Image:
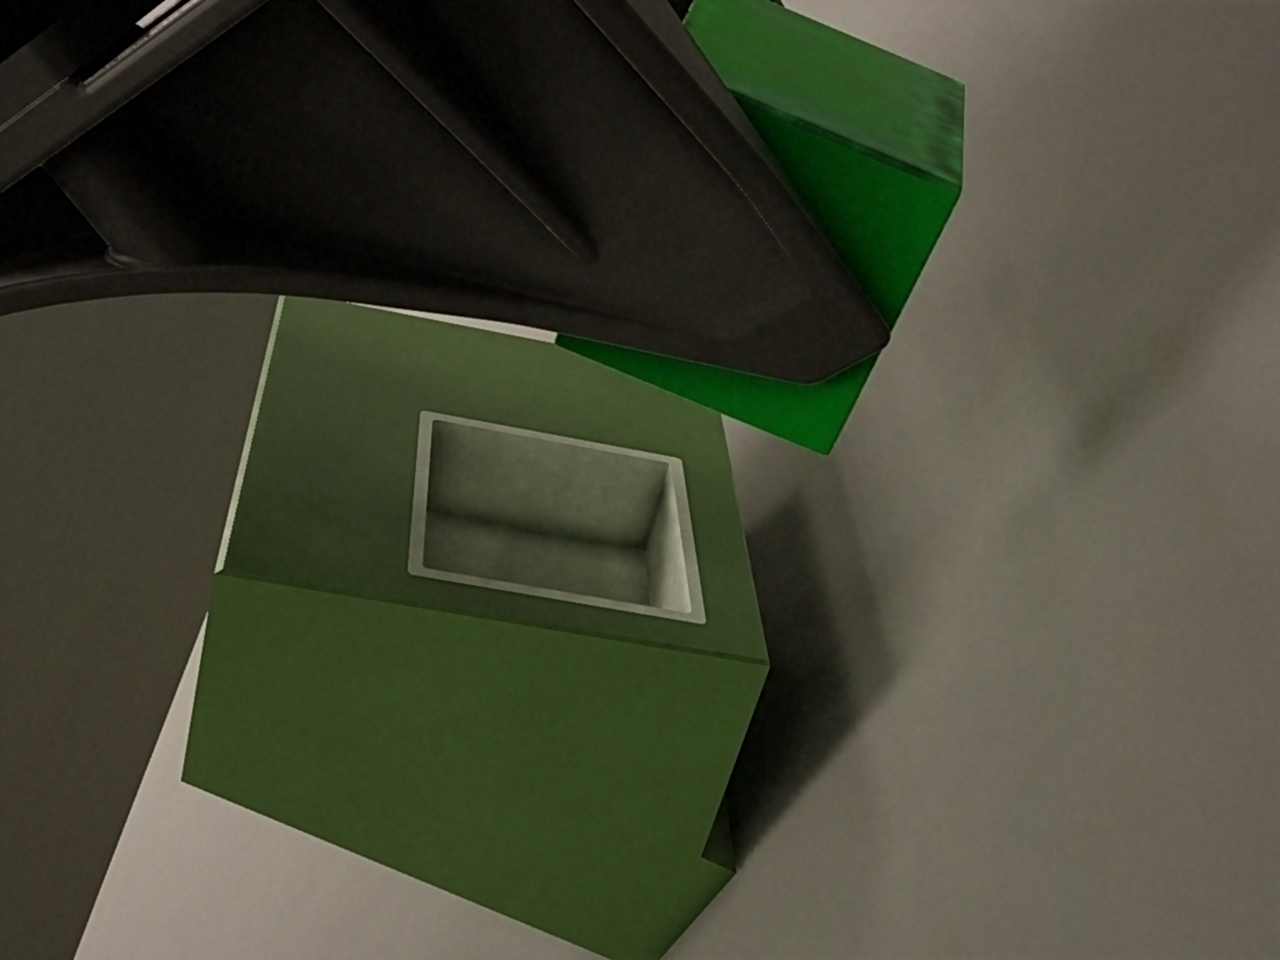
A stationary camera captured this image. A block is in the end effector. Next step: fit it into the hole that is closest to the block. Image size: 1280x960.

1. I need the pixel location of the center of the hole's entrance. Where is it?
[555, 511]
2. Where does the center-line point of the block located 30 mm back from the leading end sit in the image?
[797, 139]
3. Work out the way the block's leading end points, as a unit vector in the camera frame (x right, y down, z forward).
[-0.35, 0.78, 0.52]
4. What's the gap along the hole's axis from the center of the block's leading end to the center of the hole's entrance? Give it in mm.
37.0 mm
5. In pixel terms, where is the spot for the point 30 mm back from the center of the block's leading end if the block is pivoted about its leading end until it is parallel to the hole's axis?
[773, 129]
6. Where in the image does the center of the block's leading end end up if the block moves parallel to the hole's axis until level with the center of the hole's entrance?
[641, 558]
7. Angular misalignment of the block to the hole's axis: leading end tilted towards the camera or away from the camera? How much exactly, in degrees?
away, 1 degree
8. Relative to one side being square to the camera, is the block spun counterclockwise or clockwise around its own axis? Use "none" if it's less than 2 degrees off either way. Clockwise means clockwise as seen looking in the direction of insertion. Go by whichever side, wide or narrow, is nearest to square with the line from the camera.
counterclockwise
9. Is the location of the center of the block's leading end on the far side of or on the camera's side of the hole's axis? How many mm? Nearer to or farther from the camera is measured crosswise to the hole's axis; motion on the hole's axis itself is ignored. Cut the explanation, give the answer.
camera's side, 5.8 mm
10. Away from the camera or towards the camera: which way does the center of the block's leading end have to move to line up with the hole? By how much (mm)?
away, 5.8 mm
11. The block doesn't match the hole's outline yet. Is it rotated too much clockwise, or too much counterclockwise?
It's rotated too much clockwise.
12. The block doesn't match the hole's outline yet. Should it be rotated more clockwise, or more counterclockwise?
It should be rotated more counterclockwise.
